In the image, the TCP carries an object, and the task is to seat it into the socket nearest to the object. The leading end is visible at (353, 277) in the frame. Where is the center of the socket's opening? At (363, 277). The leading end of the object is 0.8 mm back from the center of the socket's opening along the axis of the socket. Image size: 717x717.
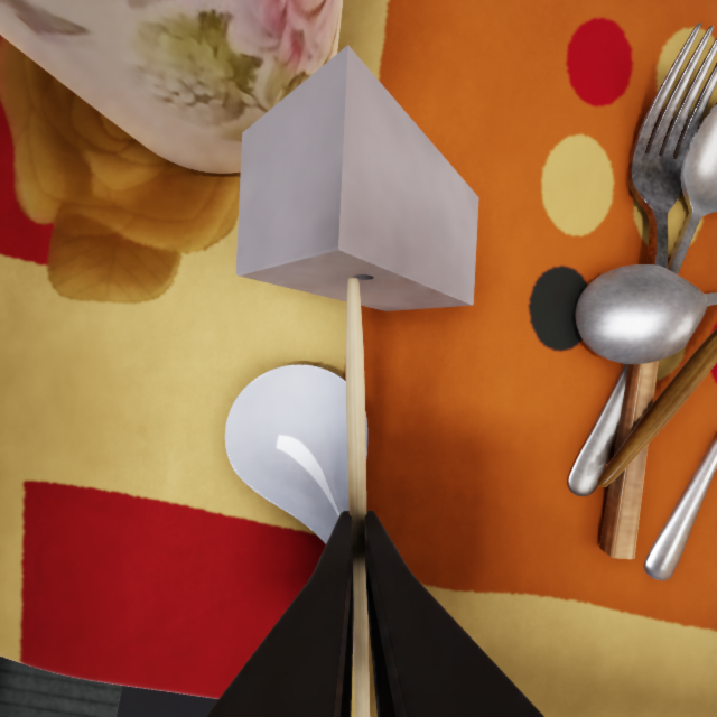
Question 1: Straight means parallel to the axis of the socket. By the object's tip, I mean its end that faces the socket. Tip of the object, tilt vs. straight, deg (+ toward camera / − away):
15°
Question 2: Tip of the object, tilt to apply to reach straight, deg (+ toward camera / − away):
-15°
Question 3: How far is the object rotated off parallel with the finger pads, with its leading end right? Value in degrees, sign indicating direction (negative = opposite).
0
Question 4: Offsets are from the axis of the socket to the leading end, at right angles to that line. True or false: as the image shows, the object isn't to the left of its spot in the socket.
False
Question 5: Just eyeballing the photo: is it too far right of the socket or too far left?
It's too far left.
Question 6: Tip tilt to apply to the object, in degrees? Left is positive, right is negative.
-4°
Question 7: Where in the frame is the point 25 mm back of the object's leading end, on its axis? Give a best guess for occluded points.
(355, 375)
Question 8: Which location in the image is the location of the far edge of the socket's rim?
(363, 279)
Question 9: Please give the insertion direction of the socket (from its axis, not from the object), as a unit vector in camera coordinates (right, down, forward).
[0.05, -1.00, -0.01]
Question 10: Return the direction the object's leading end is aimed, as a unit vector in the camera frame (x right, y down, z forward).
[-0.02, -0.96, -0.27]
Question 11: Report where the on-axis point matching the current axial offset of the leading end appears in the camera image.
(363, 280)
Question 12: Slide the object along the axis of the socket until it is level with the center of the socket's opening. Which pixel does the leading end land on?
(353, 274)
